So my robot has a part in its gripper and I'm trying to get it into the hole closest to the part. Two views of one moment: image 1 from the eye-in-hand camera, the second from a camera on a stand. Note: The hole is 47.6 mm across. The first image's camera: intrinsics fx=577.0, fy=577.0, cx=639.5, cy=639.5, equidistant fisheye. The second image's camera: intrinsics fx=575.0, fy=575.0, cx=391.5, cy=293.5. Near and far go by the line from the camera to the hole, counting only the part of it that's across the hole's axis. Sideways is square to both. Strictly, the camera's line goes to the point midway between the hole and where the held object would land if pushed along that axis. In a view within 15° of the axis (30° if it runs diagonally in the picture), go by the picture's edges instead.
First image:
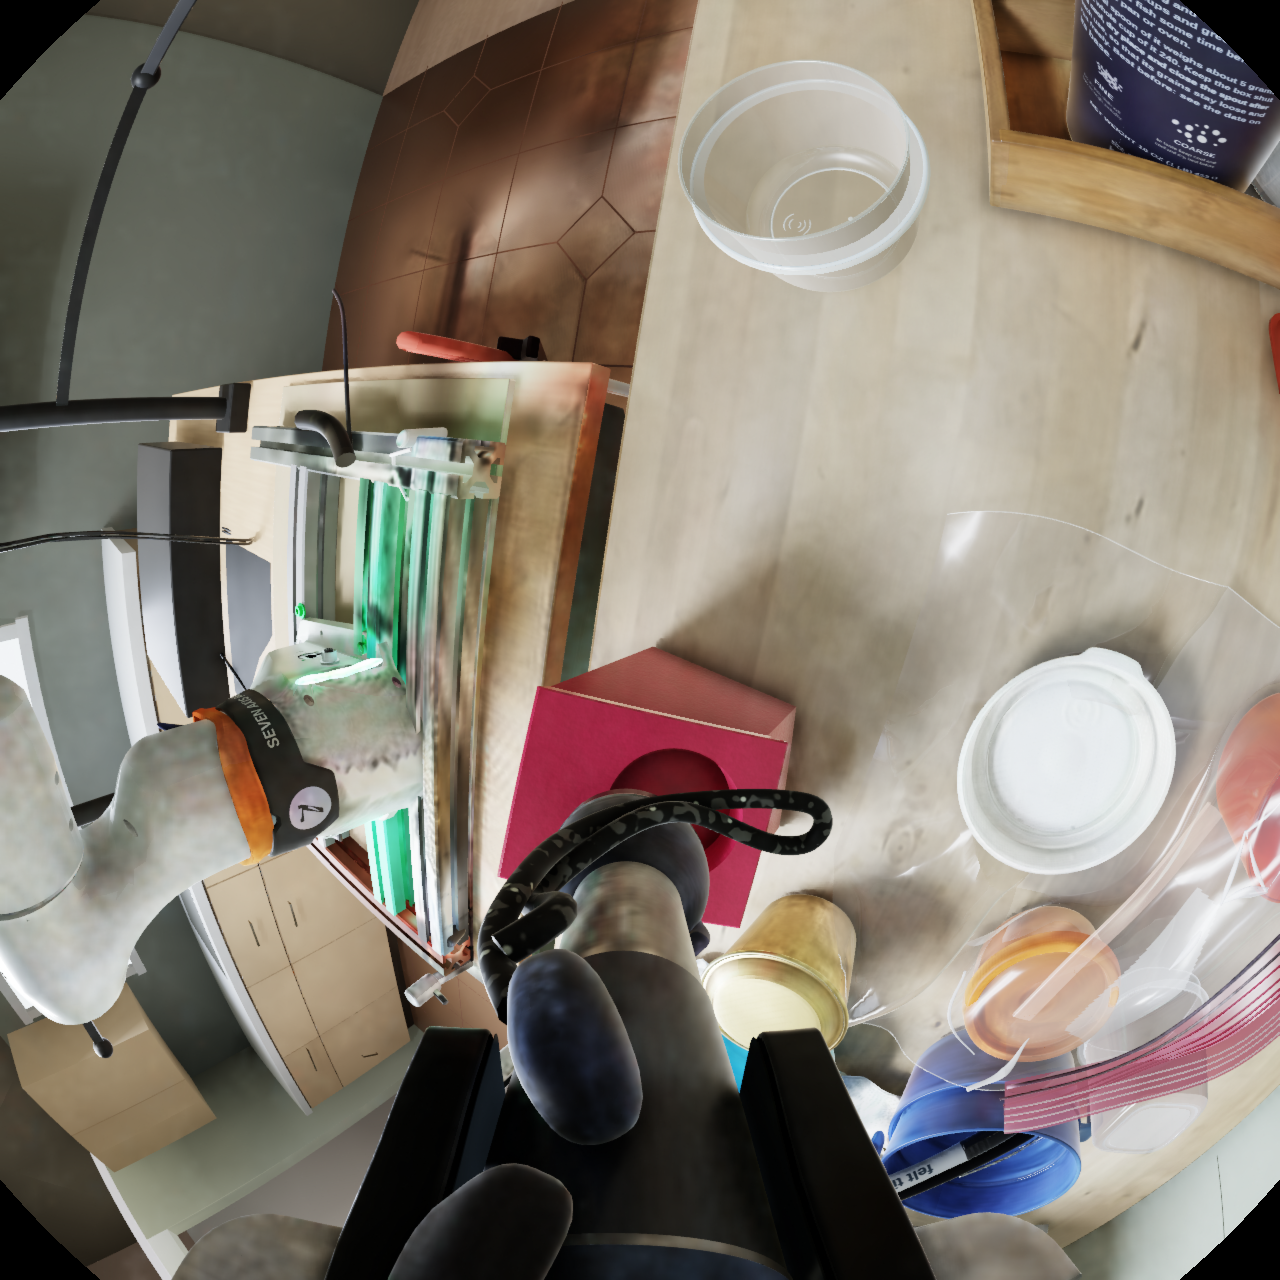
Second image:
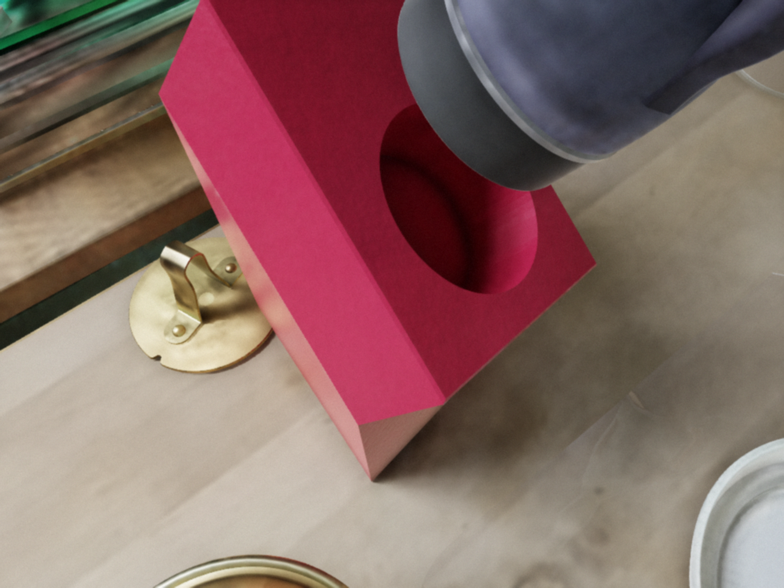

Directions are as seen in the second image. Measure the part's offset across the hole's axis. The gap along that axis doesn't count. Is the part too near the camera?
Yes
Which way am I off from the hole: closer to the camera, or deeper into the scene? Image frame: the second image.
Closer to the camera.
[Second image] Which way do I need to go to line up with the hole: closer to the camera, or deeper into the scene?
Deeper into the scene.
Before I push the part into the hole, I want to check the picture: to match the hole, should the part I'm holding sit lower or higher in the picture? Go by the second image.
lower
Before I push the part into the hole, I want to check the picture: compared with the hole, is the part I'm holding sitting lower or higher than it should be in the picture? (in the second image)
higher
